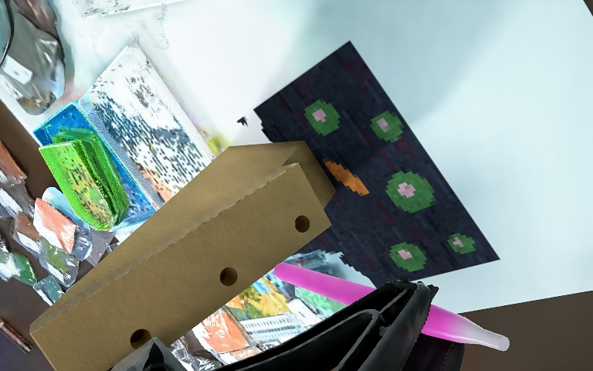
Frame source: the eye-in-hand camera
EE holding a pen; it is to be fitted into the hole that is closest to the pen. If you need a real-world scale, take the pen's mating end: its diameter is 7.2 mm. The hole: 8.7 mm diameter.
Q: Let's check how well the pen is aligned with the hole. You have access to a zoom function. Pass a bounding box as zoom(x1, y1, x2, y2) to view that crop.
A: zoom(190, 210, 310, 330)
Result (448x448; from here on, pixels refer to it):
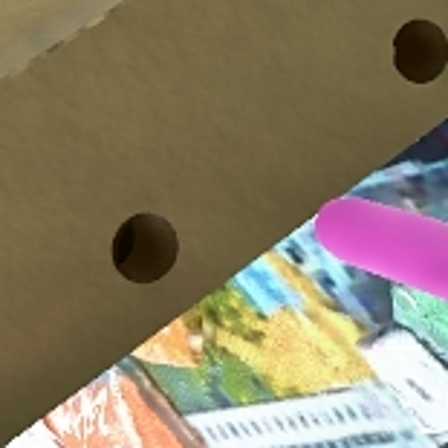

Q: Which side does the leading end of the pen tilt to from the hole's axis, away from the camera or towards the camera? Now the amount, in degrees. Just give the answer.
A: Away, 4 degrees

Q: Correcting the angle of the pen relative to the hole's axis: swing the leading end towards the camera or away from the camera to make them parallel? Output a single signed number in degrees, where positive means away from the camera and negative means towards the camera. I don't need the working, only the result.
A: -4

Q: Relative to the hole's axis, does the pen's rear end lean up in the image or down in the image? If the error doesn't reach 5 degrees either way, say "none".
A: none

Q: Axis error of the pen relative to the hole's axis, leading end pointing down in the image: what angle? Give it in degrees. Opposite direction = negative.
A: -3

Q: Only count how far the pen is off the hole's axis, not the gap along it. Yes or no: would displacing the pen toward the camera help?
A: Yes

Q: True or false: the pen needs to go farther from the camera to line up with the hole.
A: False

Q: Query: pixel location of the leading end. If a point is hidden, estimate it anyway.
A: (339, 225)

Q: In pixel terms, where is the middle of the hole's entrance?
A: (145, 248)

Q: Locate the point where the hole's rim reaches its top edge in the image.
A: (153, 212)

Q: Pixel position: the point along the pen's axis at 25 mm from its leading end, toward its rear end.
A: (429, 254)

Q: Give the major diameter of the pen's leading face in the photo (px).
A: 58 px

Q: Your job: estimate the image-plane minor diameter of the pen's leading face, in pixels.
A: 53 px

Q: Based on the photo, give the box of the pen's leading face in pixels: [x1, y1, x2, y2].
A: [312, 196, 365, 254]

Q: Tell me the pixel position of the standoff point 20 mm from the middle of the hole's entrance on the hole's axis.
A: (205, 263)

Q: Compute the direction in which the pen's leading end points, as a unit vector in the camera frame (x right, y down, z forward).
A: [-0.39, 0.04, 0.92]

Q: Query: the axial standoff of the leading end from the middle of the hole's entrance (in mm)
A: 31.1 mm

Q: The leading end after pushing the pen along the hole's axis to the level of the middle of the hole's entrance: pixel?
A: (231, 207)
